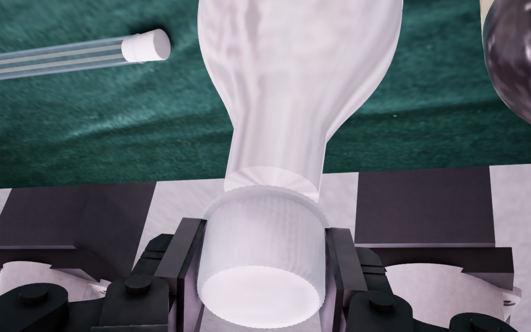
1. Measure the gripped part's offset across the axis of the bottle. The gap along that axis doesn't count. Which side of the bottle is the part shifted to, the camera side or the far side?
The far side, 4.6 mm.

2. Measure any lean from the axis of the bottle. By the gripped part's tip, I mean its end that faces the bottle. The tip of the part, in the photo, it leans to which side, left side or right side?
left

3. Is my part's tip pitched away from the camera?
Yes.

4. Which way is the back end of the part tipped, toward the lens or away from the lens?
Toward the lens
